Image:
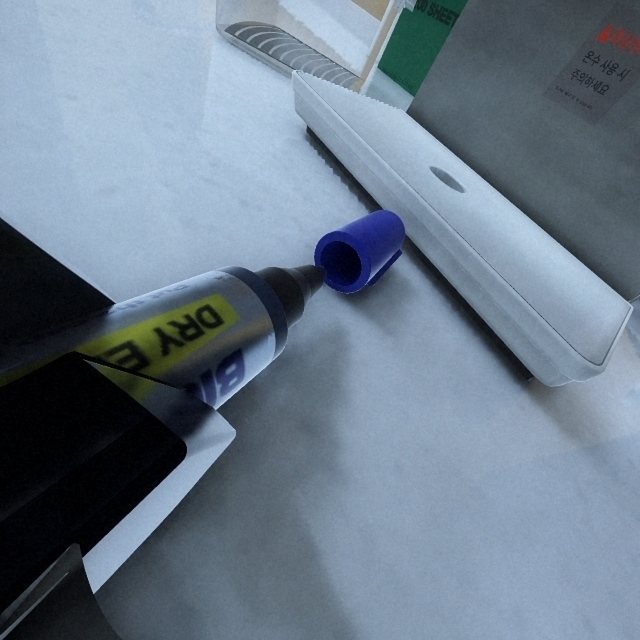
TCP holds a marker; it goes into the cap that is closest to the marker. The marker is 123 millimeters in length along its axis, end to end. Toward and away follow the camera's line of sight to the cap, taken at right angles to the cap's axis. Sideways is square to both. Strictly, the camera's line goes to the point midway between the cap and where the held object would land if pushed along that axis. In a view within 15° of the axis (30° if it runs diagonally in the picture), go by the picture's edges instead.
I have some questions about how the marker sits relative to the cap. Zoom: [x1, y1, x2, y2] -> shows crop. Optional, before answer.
[260, 200, 390, 330]
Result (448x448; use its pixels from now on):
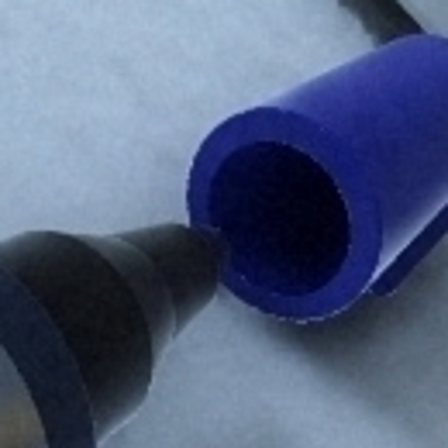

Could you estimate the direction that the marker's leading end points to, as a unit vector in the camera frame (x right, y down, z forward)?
[0.47, -0.40, 0.78]

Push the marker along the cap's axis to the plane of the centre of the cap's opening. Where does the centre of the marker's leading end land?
(279, 202)

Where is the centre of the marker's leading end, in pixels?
(222, 242)

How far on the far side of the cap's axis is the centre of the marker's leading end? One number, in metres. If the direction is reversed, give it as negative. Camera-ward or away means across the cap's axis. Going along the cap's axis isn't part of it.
-0.001

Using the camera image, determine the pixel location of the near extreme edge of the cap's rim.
(334, 180)

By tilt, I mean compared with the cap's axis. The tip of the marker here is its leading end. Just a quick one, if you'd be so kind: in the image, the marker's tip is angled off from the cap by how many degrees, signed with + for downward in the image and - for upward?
+3°

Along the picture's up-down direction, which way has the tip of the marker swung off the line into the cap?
Downward

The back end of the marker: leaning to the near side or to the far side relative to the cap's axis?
Near side

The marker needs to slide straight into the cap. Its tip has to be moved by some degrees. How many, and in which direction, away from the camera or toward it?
7 degrees, toward the camera.

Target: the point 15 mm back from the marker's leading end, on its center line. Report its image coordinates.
(114, 304)

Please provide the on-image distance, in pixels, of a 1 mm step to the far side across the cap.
9.8

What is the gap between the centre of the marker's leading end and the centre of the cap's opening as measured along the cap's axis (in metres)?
0.009
